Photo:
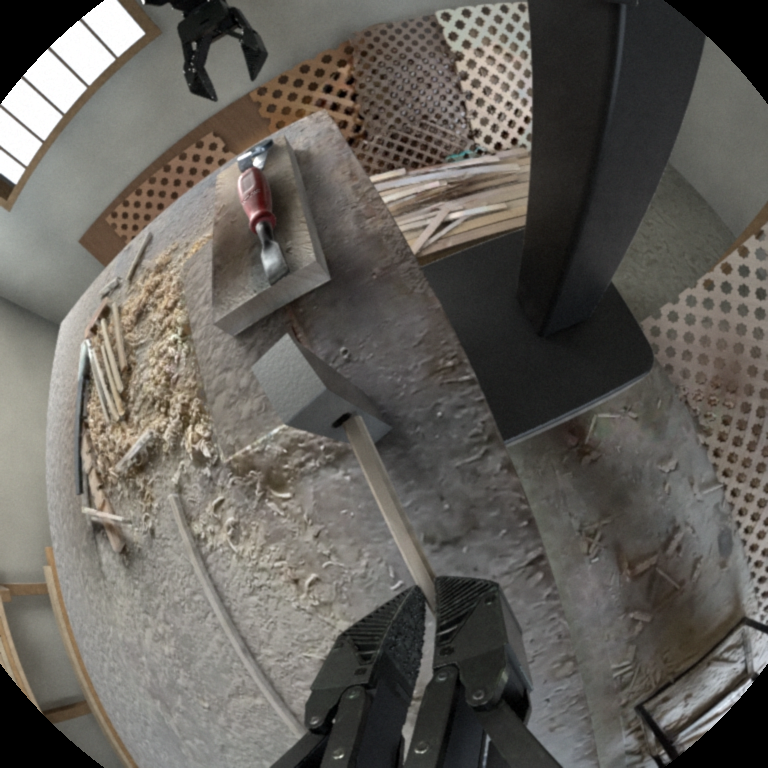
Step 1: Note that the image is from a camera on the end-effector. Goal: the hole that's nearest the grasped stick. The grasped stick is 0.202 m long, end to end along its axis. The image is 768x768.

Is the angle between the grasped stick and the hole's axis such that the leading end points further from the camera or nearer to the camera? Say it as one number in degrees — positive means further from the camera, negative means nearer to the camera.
-6

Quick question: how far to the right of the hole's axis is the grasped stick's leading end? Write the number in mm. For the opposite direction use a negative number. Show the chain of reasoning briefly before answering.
Leading end at (351, 420), hole at (341, 420)
Gap along the axis ≈ 2.7 mm
Pushed straight in, it lands at (348, 416)
Its miss has a component of 8.3 px to the right
Scale that way ≈ 1.87 px/mm
Offset = 8.3 / 1.87 = 4.4 mm
Answer: 4.4

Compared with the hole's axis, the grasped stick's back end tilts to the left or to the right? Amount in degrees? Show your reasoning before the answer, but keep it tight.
Leading end at (351, 420)
50 mm back along its center line: (391, 507)
If it were straight, that would be at (410, 495)
The difference has a component of 21.9 px to the left
At about 2.0 px/mm, that's 21.9 / 2.0 = 11.0 mm
Its back end leans asin(11.0 / 50) = 13° that way, so its leading end points to the right
Answer: Left, 13°
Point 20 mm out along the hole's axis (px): (363, 449)
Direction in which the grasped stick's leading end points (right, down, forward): [-0.42, -0.85, 0.31]
